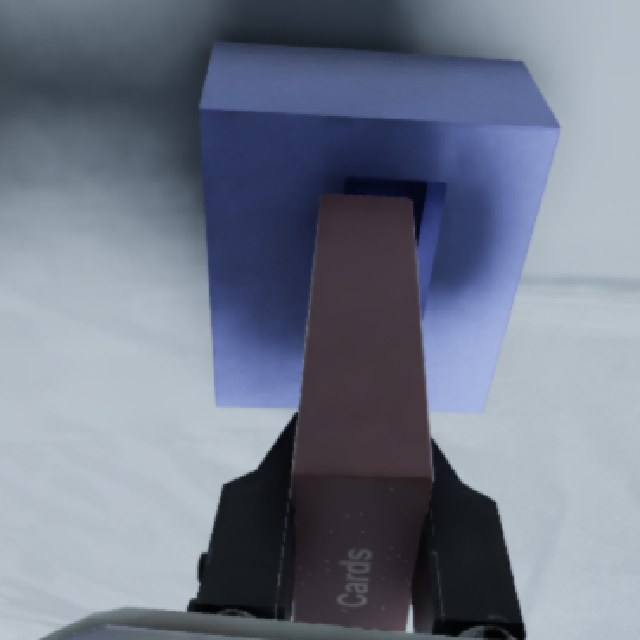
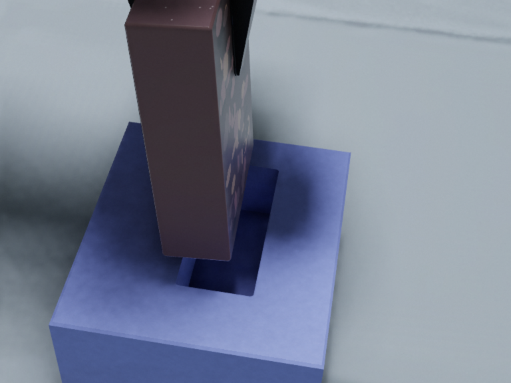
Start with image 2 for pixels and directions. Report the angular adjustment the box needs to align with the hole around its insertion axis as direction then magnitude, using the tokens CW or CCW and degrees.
CW 2
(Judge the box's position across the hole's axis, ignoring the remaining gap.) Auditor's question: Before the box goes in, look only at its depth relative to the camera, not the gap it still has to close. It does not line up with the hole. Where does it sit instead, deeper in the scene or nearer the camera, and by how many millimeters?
Deeper in the scene, 3.5 mm
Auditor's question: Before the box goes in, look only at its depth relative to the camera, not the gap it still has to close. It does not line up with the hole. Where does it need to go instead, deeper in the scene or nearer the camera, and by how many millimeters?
Nearer the camera, 3.5 mm
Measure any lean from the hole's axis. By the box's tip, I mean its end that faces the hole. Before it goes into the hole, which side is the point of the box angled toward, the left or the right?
It's angled toward the right.
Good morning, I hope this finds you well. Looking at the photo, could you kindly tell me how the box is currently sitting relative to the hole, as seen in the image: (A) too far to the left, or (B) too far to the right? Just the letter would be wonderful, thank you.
A
